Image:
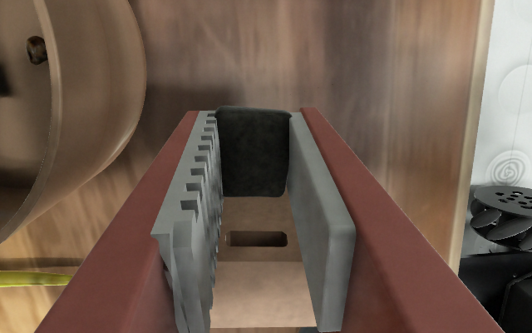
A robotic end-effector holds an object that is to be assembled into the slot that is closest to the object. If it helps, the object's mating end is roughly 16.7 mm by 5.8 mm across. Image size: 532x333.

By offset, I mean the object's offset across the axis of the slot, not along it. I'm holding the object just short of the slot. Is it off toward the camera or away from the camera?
It's off toward the camera.
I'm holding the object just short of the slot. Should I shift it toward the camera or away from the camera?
I should shift it away from the camera.
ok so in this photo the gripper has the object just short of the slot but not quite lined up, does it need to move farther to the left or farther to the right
farther to the right
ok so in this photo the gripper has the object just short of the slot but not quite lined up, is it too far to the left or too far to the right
too far to the left
